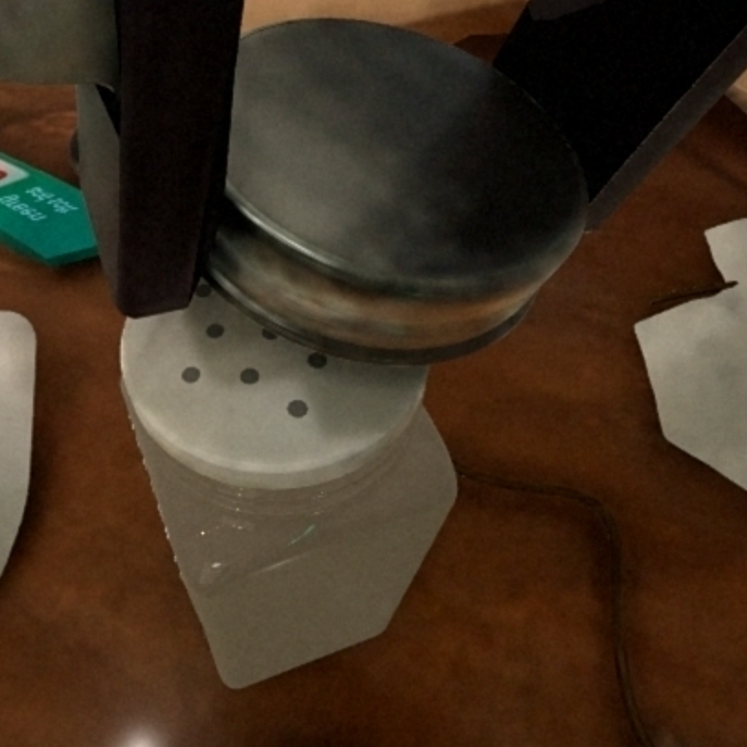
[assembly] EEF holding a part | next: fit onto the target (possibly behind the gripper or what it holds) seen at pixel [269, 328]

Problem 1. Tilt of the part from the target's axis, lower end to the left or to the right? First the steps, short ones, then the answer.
Lower end at (351, 207)
10 mm back along its center line: (383, 138)
If it were straight, that would be at (358, 135)
The difference has a component of 25.3 px to the right
At about 9.87 px/mm, that's 25.3 / 9.87 = 2.6 mm
Its rear end leans asin(2.6 / 10) = 15° that way, so its lower end points to the left
Final answer: left
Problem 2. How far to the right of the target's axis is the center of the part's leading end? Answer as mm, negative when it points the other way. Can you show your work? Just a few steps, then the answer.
Lower end at (351, 207), target at (269, 328)
Gap along the axis ≈ 11.3 mm
Pushed straight on, it lands at (344, 272)
Its miss has a component of 73.0 px to the right
Scale that way ≈ 7.89 px/mm
Offset = 73.0 / 7.89 = 9.3 mm
Final answer: +9.3
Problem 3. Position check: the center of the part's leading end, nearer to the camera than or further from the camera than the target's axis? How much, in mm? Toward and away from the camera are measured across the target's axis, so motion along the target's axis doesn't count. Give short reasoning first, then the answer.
Lower end at (351, 207), target at (269, 328)
Gap along the axis ≈ 11.3 mm
Pushed straight on, it lands at (344, 272)
Its miss has a component of 57.5 px further from the camera
Scale that way ≈ 5.88 px/mm
Offset = 57.5 / 5.88 = 9.8 mm
Final answer: further, 9.8 mm
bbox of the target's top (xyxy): [118, 224, 431, 466]
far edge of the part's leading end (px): (350, 94)
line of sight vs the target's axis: 38 deg
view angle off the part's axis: 50 deg
